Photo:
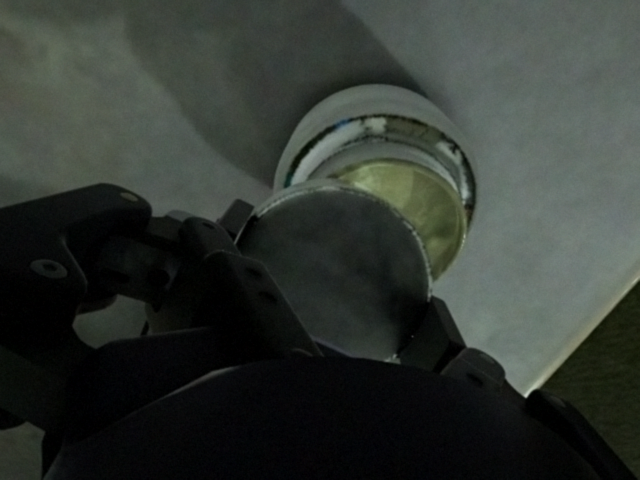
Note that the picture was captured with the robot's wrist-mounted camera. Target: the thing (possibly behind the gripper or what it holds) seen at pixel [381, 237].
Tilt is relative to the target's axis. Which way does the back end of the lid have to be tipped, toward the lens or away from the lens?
Away from the lens

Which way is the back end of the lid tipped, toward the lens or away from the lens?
Toward the lens

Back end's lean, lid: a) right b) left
a

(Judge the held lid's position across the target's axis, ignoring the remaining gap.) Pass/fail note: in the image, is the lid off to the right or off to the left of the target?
Off to the left
